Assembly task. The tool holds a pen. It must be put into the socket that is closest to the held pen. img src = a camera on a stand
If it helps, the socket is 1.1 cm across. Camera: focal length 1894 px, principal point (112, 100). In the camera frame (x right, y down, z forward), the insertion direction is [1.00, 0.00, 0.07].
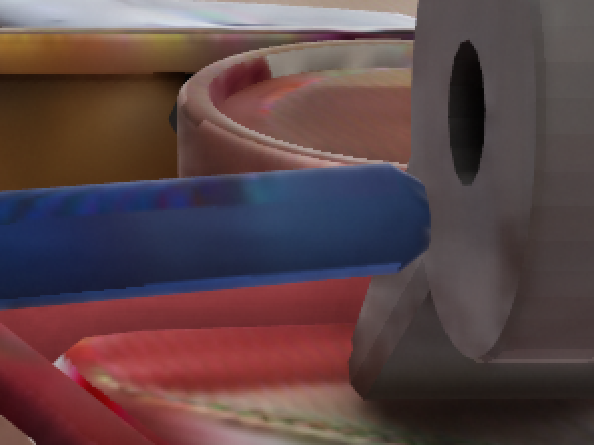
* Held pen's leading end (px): (423, 215)
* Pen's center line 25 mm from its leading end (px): (73, 244)
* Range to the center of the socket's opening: 14.3 cm
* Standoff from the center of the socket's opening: 4.4 mm
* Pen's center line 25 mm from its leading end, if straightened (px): (72, 216)
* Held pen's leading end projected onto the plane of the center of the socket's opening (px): (483, 215)
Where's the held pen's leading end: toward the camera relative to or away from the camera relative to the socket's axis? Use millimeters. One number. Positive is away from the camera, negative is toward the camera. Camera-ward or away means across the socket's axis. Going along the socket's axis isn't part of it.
-5.0
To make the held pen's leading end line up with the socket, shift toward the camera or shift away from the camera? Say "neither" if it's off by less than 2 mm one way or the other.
Away
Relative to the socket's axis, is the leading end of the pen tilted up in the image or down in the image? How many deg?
Up, 5 degrees
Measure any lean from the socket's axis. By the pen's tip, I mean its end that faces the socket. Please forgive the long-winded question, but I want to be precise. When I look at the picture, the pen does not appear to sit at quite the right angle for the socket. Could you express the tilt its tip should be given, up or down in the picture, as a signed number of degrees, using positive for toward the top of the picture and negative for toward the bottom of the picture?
-5°
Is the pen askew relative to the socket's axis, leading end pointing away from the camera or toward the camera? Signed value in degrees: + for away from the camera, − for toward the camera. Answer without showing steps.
-1
